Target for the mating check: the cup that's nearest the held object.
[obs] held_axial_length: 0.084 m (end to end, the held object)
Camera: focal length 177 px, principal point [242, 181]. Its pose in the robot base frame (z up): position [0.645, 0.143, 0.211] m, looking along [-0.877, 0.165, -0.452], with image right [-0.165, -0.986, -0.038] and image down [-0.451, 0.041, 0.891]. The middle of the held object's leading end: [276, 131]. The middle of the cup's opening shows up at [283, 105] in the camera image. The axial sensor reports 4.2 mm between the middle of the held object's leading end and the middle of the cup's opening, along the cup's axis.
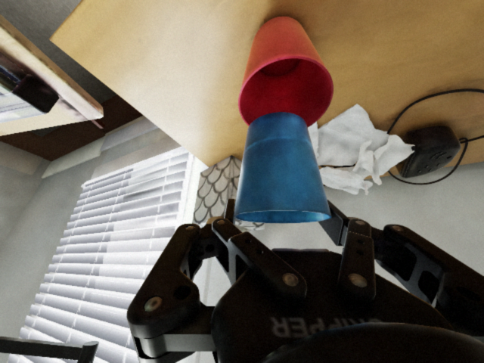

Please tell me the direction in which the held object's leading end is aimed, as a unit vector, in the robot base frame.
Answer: [0.14, -0.01, -0.99]
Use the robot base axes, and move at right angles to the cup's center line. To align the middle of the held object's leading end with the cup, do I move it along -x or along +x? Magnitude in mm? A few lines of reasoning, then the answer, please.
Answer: Move right ≈ 8.2 mm, along [0.08, -1.00, 0.00]
Move farther from the camera ≈ -26.5 mm, along [-1.00, -0.08, 0.00]
x: 8.2 × 0.08 + -26.5 × -1.0 = 27.2 mm
Answer: +x, 27.2 mm
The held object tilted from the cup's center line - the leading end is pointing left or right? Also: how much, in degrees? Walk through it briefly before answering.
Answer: Leading end at [276, 131]
50 mm back along its center line: [278, 180]
If it were straight, that would be at [279, 176]
The difference has a component of 1.4 px left
At about 1.18 px/mm, that's 1.4 / 1.18 = 1.2 mm
Its back end leans asin(1.2 / 50) = 1° that way, so its leading end points right
Answer: Right, 1 degree
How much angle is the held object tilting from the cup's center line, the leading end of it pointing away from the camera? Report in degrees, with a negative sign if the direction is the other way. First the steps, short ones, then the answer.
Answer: Leading end at [276, 131]
50 mm back along its center line: [278, 180]
If it were straight, that would be at [279, 176]
The difference has a component of 3.6 px farther from the camera
At about 0.54 px/mm, that's 3.6 / 0.54 = 6.7 mm
Its back end leans asin(6.7 / 50) = 8° that way, so its leading end points closer to the camera
Answer: -8
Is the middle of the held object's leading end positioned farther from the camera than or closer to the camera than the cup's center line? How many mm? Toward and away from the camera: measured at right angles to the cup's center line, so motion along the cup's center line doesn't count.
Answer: Farther, 26.5 mm
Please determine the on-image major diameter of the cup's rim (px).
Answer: 94 px
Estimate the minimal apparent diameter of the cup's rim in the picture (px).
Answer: 73 px
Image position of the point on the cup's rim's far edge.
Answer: [284, 134]
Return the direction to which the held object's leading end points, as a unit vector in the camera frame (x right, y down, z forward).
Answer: [0.03, -0.95, 0.33]
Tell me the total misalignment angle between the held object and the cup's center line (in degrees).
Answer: 8 degrees
